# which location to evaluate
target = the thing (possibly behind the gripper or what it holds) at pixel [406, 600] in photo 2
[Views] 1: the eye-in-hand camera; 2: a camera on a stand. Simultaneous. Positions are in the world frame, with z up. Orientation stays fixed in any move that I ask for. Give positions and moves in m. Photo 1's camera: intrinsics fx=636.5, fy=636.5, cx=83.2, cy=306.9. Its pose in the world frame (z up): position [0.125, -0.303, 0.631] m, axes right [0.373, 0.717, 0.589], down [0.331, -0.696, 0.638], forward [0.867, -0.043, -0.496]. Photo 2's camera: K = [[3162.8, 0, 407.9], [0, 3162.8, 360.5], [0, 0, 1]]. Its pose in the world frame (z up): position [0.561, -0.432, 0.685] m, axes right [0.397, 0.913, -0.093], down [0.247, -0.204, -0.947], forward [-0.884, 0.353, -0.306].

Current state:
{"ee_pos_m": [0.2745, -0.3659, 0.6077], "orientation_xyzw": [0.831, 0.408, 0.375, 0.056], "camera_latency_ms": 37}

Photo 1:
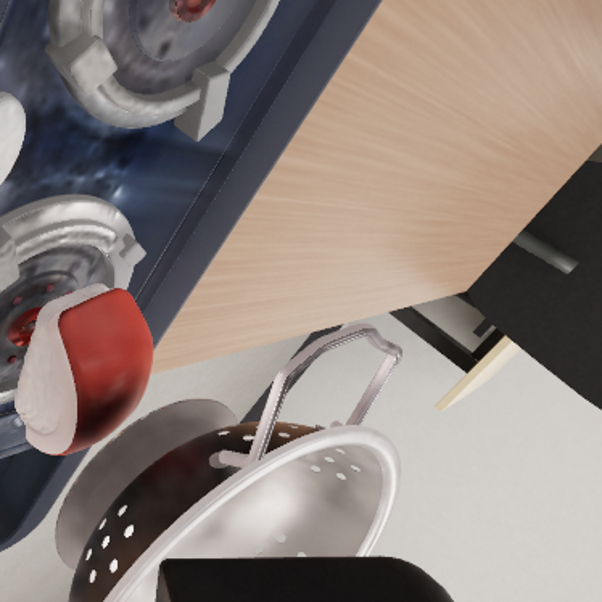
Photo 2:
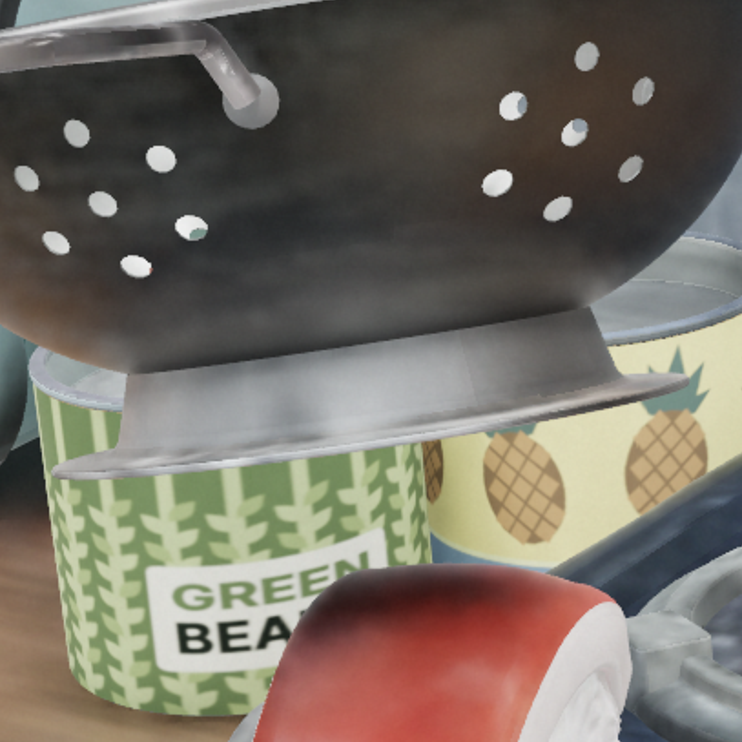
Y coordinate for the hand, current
-0.3659
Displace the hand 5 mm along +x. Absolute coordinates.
[0.2795, -0.3659, 0.6077]
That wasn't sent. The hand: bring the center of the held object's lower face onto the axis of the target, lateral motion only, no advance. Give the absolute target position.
[0.2686, -0.3618, 0.6077]
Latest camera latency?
37 ms
